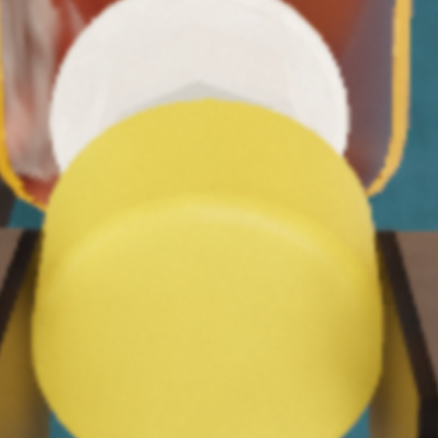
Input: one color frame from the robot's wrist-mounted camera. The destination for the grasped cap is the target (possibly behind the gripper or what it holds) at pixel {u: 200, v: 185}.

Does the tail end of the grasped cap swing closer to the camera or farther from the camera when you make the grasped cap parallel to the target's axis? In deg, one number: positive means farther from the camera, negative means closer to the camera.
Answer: -7.5
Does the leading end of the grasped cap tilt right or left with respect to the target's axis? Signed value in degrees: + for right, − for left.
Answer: 0.4
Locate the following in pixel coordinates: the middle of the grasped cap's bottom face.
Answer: (208, 243)
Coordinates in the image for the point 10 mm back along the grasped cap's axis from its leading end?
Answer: (208, 305)
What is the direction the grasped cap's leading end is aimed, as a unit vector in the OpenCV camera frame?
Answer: [-0.01, -0.44, 0.90]
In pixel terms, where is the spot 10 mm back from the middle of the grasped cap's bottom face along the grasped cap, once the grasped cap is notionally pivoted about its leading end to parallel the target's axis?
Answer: (209, 292)
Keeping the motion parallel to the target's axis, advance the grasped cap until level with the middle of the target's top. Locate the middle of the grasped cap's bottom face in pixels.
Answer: (207, 185)
